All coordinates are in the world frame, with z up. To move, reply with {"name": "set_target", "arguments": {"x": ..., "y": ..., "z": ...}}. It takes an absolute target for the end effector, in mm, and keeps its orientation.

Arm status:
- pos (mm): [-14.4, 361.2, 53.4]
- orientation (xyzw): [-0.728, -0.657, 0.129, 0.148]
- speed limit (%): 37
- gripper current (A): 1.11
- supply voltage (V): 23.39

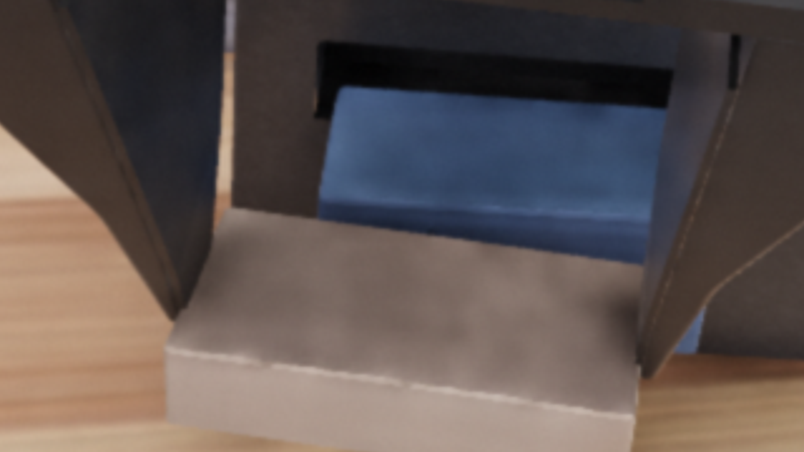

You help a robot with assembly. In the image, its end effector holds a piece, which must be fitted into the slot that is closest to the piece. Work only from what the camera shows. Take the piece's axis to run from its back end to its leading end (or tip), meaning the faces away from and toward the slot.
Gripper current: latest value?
1.11 A
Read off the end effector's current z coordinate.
53.4 mm
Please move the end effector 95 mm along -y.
{"name": "set_target", "arguments": {"x": -14.4, "y": 266.2, "z": 53.4}}
